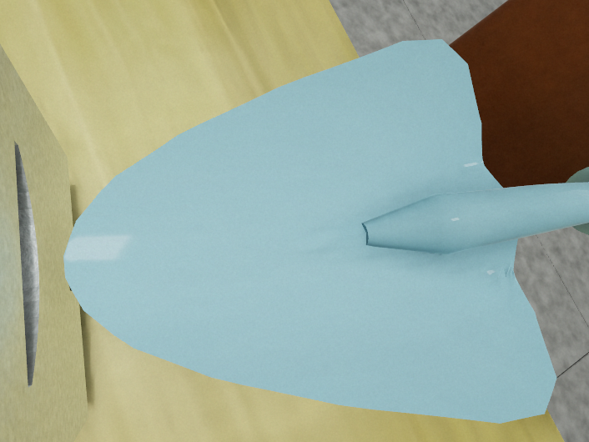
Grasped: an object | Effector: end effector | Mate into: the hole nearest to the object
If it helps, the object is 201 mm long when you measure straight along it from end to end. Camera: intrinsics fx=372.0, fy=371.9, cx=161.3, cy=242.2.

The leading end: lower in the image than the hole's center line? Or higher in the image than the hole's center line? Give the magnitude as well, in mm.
Lower, 2 mm

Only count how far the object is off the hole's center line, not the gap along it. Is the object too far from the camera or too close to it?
Too close to the camera, by 3 mm.

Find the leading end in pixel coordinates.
(65, 267)

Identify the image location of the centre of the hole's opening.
(30, 260)

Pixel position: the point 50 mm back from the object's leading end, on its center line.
(309, 238)

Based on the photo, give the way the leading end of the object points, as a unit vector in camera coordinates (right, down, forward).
[-0.99, 0.12, -0.04]

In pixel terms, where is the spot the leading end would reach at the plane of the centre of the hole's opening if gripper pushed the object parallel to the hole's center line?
(27, 271)

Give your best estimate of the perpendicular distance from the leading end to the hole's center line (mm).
3 mm
